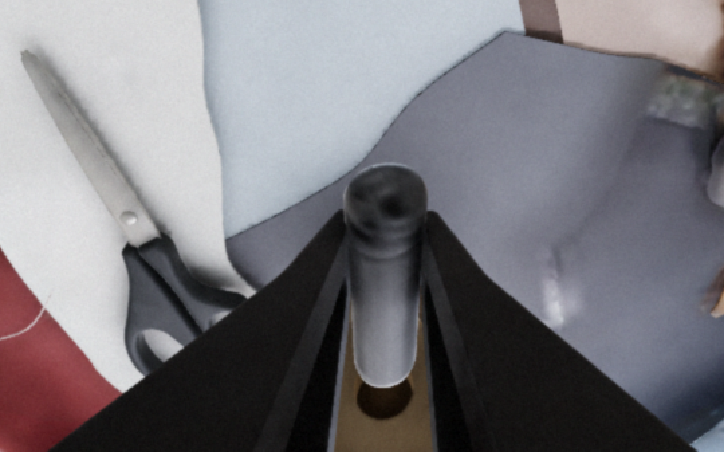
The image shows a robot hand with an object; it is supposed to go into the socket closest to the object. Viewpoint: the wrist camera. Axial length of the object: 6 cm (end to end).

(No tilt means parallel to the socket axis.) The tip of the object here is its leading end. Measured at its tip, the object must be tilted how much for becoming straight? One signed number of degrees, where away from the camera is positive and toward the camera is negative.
+16°
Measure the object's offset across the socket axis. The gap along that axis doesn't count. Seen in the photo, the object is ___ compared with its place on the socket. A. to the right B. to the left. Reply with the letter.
A
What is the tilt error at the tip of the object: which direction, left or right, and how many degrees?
Left, 3°
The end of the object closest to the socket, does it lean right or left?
It leans left.
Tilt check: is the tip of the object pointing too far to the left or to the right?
left
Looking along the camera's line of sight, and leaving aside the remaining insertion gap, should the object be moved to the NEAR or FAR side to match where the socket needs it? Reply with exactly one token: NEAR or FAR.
FAR
